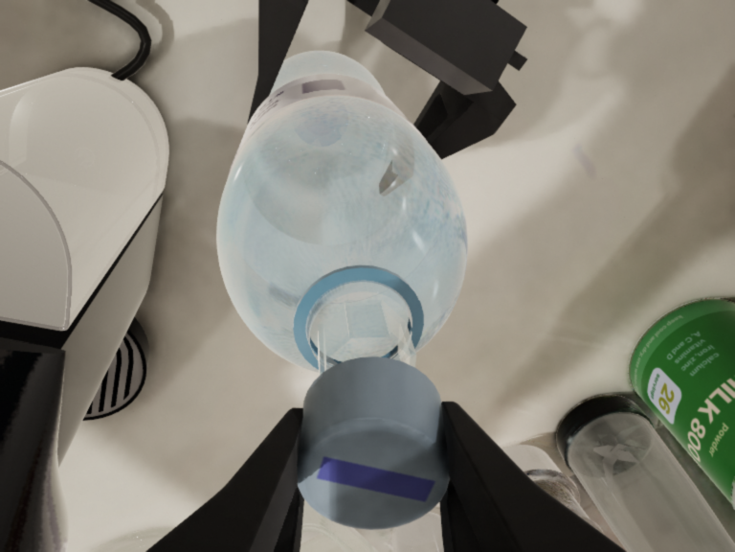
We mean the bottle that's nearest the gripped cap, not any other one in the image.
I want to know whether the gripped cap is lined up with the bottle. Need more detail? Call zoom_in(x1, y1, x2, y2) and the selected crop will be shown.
zoom_in(210, 240, 480, 510)
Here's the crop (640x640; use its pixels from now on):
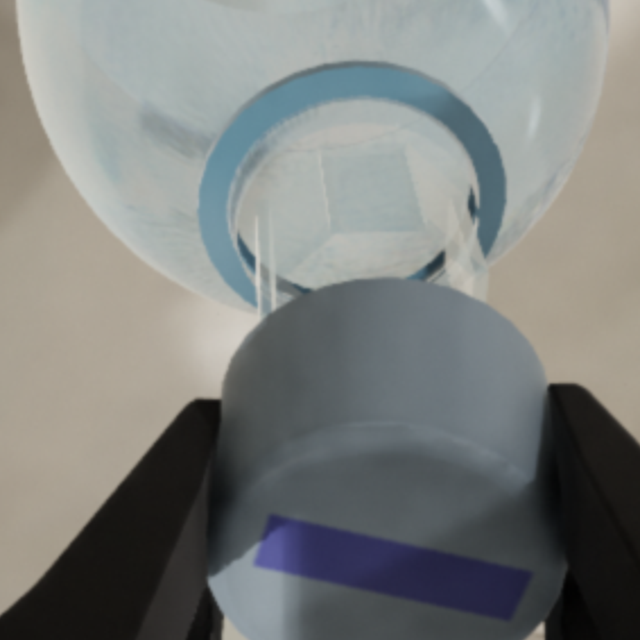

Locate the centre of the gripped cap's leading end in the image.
(385, 411)

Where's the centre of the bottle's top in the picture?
(374, 314)

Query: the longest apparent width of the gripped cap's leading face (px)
329

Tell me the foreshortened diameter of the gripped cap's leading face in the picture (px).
252

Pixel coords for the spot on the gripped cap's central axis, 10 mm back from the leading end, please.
(385, 498)

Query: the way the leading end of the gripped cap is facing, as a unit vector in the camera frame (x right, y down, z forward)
[0.01, -0.47, 0.88]

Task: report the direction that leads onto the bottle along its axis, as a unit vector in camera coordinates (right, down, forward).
[-0.11, -0.45, 0.88]

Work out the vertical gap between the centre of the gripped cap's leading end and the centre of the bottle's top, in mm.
11.0

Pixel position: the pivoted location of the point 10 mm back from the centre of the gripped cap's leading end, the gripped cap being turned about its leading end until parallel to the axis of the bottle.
(400, 496)

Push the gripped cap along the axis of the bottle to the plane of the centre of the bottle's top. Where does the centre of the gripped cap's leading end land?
(371, 332)

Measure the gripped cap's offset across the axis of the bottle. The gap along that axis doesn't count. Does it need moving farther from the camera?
No.

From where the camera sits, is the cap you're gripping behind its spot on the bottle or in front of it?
Behind

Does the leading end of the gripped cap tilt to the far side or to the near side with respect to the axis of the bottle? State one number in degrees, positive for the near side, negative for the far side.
0.0

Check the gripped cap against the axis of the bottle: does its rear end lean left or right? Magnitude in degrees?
7.0° left

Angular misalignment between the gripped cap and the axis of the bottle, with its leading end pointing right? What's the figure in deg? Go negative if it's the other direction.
7.0
